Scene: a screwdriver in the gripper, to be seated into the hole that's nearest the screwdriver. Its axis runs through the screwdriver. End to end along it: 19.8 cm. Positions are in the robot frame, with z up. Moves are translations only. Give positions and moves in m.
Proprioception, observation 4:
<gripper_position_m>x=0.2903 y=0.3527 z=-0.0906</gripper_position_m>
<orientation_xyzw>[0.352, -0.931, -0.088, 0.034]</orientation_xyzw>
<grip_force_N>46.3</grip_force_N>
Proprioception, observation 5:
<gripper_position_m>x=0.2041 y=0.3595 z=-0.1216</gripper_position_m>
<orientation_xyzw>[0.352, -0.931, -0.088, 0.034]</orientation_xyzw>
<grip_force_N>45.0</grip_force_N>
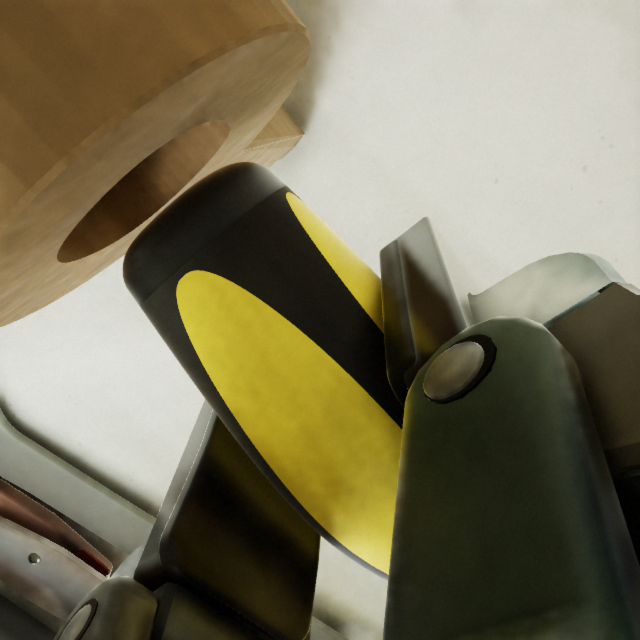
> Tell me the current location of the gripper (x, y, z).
x=0.2041 y=0.3595 z=-0.1216

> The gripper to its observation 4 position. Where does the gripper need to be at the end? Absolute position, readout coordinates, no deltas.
x=0.2903 y=0.3527 z=-0.0906

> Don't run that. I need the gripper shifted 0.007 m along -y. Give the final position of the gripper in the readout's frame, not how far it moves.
x=0.2041 y=0.3525 z=-0.1216
